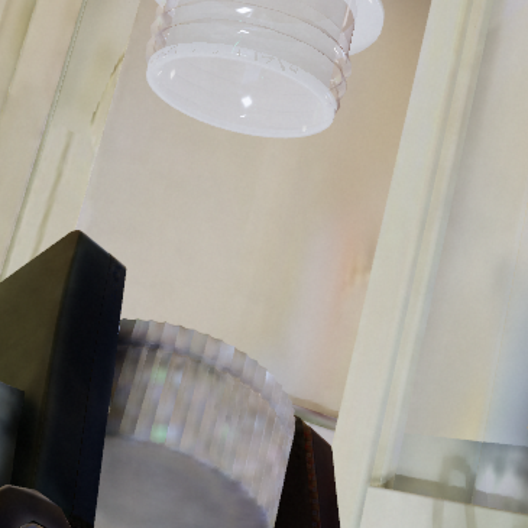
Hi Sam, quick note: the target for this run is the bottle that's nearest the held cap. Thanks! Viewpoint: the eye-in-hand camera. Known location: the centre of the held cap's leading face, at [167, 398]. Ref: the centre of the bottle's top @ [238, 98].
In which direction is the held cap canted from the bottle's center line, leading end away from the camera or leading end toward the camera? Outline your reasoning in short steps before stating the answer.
If it were straight, the held cap would be seen about 84° from end-on
It's seen about 58° from end-on
Its back end leans 84 - 58 = 26° toward the camera, so its leading end points away from the camera
=> Away

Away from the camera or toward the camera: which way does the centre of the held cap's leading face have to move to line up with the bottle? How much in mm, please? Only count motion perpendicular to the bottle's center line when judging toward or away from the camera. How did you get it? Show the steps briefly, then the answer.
Leading end at [167, 398], bottle at [238, 98]
Gap along the axis ≈ 39.8 mm
Pushed straight on, it lands at [247, 90]
Its miss has a component of 10.3 px toward the camera
Scale that way ≈ 3.02 px/mm
Offset = 10.3 / 3.02 = 3.4 mm
=> Away, 3.4 mm

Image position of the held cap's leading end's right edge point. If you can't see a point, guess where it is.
[293, 432]

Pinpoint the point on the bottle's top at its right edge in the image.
[333, 123]

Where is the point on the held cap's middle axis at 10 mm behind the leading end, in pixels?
[146, 472]

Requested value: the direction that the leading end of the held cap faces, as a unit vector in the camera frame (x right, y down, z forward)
[0.21, -0.73, 0.65]

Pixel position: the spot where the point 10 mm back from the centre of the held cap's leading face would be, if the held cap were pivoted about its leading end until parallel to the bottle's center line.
[145, 483]

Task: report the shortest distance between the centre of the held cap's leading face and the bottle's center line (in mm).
3.5 mm
